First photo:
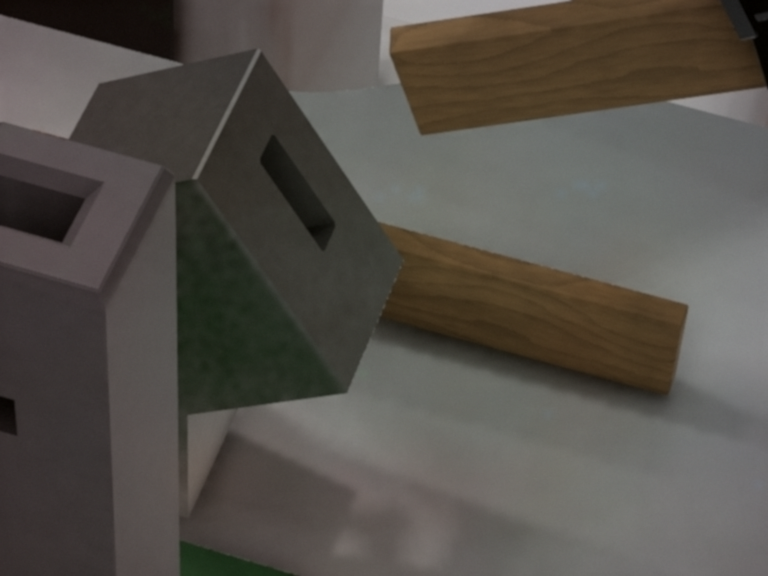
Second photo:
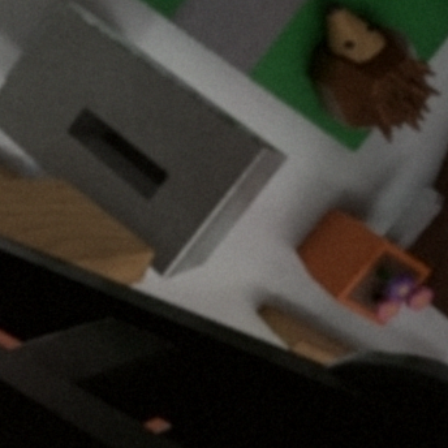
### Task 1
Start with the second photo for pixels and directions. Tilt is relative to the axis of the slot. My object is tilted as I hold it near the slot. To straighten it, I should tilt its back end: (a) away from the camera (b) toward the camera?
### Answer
b

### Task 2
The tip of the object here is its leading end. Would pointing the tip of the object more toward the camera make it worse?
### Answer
Yes

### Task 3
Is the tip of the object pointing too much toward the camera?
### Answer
Yes

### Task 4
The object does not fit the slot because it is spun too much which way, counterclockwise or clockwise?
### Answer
counterclockwise

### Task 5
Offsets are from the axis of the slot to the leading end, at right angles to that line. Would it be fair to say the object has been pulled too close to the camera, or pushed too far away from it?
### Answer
pulled

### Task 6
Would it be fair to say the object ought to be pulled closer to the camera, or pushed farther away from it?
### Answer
pushed

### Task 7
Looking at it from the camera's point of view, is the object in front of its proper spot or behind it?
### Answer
front

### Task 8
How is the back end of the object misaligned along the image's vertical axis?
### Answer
Tilted down

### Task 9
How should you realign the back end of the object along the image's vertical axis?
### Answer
Tilt it up

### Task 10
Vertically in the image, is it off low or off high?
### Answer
Low
